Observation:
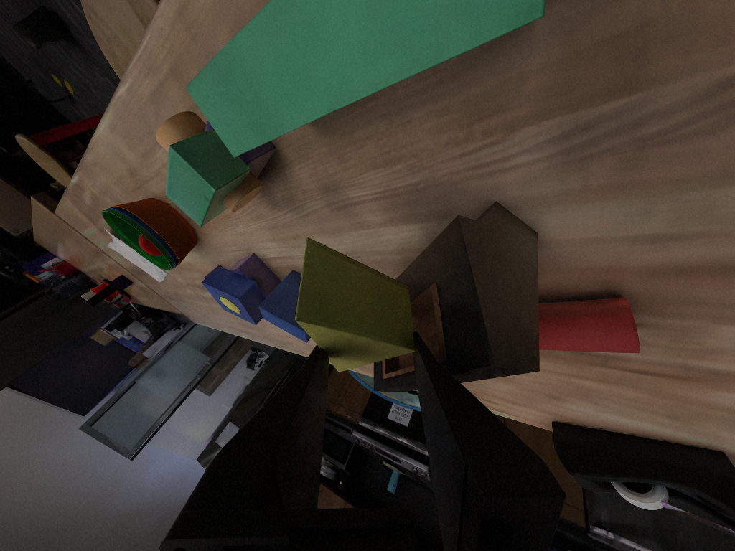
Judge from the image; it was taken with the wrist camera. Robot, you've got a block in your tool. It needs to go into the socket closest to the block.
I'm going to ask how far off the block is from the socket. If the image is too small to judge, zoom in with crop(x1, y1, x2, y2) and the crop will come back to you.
crop(170, 150, 470, 450)
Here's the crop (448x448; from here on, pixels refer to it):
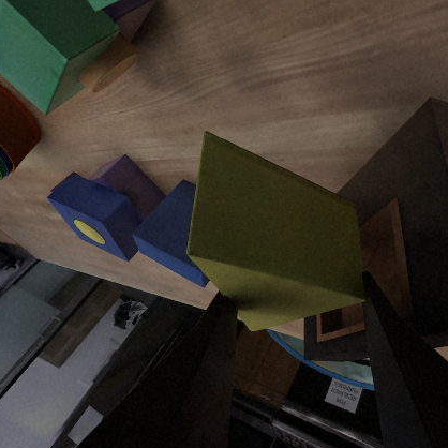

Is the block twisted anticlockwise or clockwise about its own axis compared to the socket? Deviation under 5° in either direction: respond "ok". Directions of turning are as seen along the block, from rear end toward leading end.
ok

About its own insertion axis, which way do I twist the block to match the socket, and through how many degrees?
Clockwise, through 3 degrees.

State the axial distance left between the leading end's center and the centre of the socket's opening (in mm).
27.7 mm

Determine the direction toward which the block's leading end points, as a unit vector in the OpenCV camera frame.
[0.75, 0.33, 0.57]

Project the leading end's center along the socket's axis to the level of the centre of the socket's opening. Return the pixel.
(355, 279)

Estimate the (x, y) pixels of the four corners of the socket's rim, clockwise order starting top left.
(319, 261), (390, 209), (403, 309), (321, 335)

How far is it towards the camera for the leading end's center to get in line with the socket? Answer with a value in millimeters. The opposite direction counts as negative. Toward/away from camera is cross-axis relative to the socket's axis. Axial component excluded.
-3.3

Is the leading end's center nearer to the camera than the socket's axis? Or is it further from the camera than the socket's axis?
Nearer

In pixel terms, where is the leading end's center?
(301, 273)

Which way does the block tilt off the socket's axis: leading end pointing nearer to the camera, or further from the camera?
Further

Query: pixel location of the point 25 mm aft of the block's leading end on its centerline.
(256, 261)

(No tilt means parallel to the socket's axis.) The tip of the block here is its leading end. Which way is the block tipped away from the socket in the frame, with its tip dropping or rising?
dropping

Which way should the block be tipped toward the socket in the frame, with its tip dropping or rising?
rising

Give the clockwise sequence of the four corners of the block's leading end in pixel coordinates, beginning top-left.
(255, 255), (357, 204), (371, 300), (252, 332)

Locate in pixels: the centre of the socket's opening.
(351, 279)
